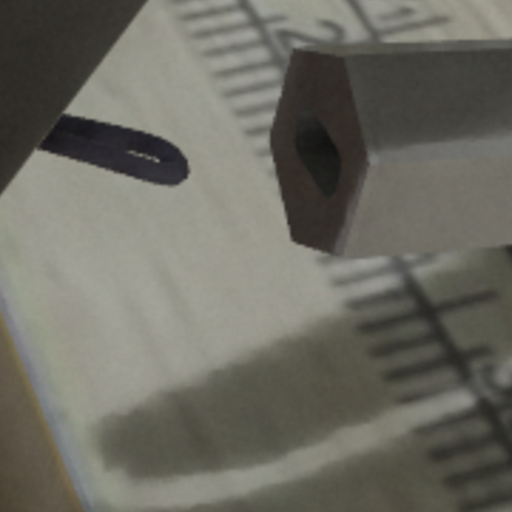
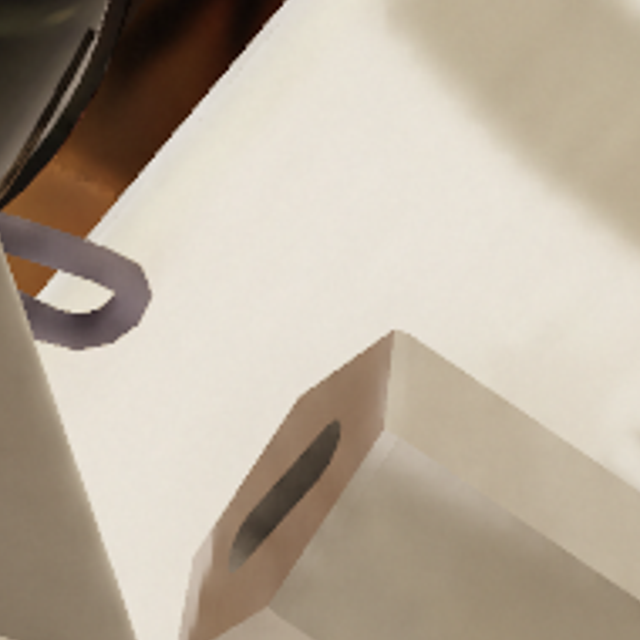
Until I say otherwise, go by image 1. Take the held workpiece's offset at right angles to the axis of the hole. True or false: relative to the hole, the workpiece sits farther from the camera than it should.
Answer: True

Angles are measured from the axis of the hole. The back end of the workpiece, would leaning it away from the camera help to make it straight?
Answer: Yes

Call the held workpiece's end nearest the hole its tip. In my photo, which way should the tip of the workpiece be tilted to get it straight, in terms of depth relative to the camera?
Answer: Toward the camera

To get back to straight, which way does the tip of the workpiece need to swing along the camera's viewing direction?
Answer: Toward the camera

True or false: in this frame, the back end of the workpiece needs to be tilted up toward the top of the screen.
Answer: False

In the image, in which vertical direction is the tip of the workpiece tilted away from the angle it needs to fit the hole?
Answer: Down
